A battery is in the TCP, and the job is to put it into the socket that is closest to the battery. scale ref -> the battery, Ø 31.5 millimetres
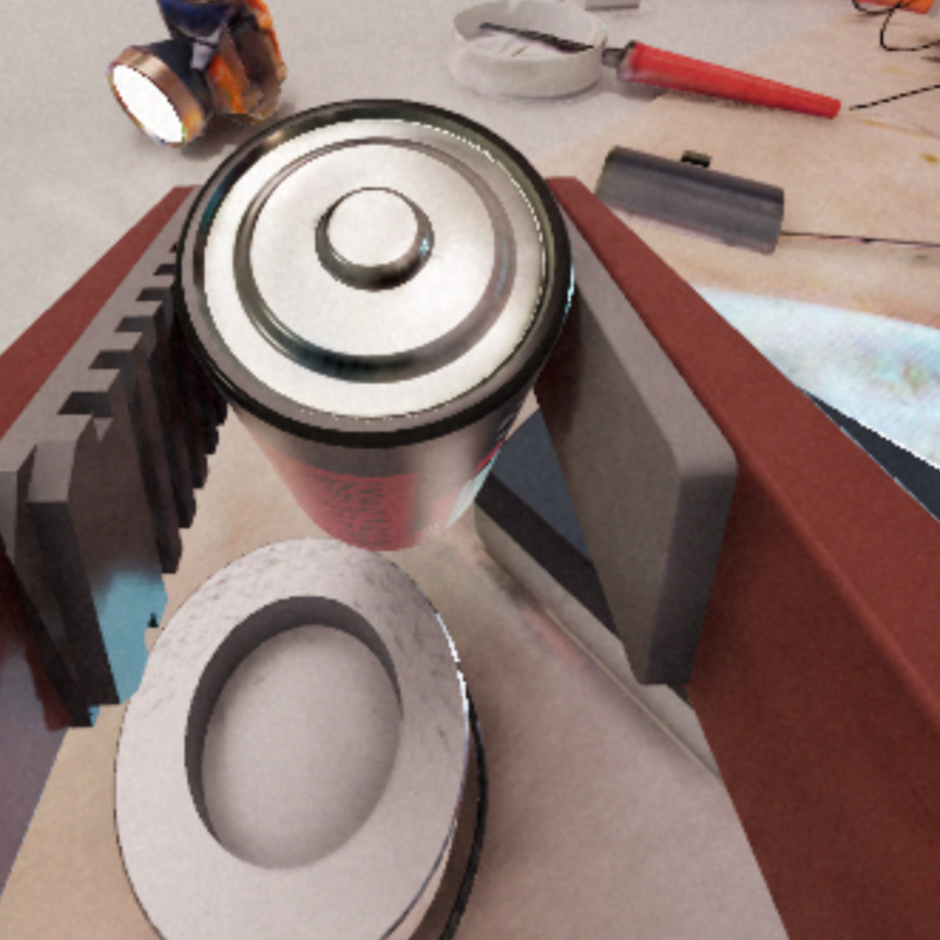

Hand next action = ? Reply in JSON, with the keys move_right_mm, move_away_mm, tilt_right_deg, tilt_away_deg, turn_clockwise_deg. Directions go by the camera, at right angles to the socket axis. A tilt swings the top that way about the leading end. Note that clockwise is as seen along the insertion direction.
{"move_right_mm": -20.3, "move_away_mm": -20.4, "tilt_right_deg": 3, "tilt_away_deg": 17, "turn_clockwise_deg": 0}
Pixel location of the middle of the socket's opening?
(294, 714)
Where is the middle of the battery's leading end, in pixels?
(385, 434)
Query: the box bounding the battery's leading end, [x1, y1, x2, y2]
[282, 336, 488, 551]
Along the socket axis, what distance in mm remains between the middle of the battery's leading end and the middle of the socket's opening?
39 mm
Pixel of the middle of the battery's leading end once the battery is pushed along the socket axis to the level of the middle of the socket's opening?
(389, 551)
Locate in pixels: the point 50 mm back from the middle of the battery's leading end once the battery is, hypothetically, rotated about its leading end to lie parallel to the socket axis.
(374, 165)
